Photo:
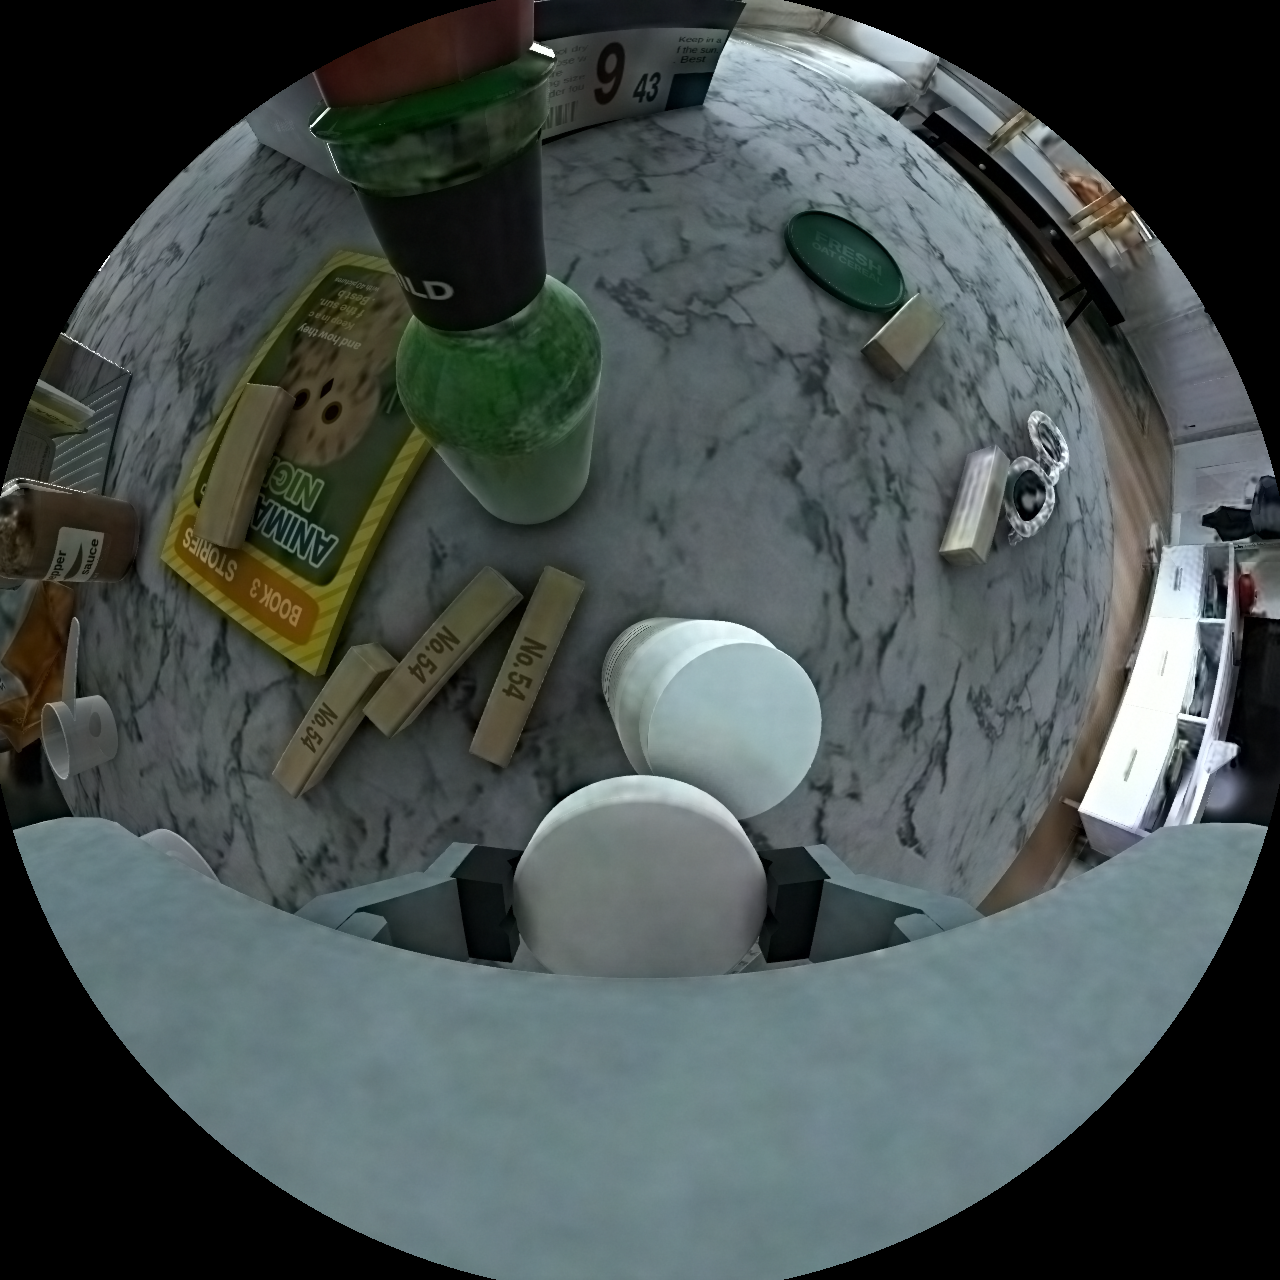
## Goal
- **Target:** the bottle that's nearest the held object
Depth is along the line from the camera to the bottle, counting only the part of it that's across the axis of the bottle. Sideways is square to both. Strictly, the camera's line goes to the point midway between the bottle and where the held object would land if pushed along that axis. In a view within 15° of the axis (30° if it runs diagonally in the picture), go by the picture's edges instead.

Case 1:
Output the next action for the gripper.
Swing the held object's rear end 5° to the right and 8° away from the viewer, pivoting on its leading end. Move the held object 34.0 mm to the right and 12.1 mm toward the viewer. Then push it straight on.
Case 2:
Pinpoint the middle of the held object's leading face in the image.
(639, 881)
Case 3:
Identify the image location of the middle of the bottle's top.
(740, 736)
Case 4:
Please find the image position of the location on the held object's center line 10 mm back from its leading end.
(640, 907)
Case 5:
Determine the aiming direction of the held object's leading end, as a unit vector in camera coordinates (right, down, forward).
[0.00, 0.02, 1.00]
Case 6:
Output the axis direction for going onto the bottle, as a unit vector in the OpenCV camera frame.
[-0.14, -0.06, 0.99]
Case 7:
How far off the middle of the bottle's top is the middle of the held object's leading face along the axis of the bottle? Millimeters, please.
10.2 mm
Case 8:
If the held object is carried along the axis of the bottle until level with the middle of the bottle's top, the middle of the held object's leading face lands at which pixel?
(633, 857)
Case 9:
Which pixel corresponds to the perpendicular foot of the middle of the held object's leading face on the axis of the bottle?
(758, 749)
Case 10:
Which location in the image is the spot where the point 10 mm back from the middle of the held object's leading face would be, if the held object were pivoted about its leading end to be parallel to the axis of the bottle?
(647, 910)
